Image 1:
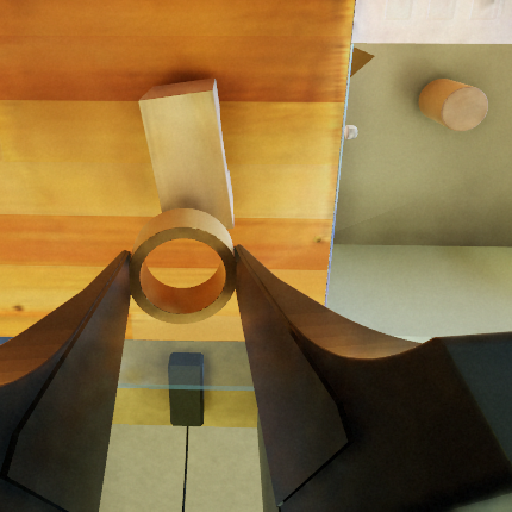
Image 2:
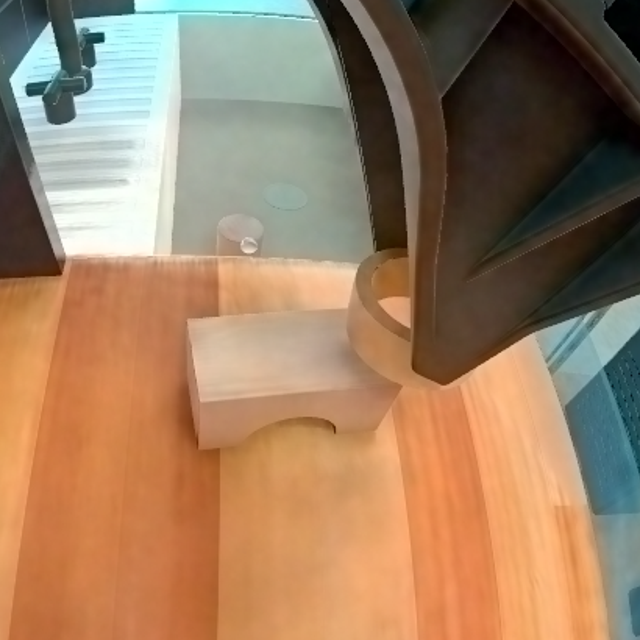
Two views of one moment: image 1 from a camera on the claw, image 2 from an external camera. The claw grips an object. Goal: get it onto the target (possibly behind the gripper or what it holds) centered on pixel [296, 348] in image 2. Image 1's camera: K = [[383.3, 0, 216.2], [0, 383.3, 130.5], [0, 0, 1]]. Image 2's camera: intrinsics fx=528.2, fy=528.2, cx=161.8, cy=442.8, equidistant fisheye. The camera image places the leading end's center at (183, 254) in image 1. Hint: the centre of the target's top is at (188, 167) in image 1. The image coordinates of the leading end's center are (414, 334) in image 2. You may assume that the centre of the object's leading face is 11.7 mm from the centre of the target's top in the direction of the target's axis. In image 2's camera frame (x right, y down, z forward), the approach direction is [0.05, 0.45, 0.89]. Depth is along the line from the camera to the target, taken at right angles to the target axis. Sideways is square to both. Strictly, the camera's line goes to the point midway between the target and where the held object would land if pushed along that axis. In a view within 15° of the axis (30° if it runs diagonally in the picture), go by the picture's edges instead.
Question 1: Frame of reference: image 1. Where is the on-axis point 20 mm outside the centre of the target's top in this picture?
(182, 189)
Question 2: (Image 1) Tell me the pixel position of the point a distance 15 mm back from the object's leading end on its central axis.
(183, 277)
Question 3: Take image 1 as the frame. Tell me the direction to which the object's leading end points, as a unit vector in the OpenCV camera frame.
[-0.07, -0.24, 0.97]
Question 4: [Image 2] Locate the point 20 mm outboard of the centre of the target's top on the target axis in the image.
(308, 302)
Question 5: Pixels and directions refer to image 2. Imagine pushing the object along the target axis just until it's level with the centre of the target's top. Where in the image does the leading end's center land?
(400, 358)
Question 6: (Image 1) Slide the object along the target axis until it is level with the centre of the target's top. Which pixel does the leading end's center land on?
(186, 237)
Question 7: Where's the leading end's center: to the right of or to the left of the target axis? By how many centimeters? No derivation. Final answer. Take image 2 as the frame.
Right, 2.94 cm
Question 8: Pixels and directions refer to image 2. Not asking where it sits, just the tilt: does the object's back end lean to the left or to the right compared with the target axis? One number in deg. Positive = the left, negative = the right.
5.4
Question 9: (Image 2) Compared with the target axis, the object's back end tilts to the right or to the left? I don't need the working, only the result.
Left
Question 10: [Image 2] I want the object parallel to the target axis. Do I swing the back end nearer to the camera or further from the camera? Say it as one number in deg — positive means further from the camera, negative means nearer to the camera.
-3.5
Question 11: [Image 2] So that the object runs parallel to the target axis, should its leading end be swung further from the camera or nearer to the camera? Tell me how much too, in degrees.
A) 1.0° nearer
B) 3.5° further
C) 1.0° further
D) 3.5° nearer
B
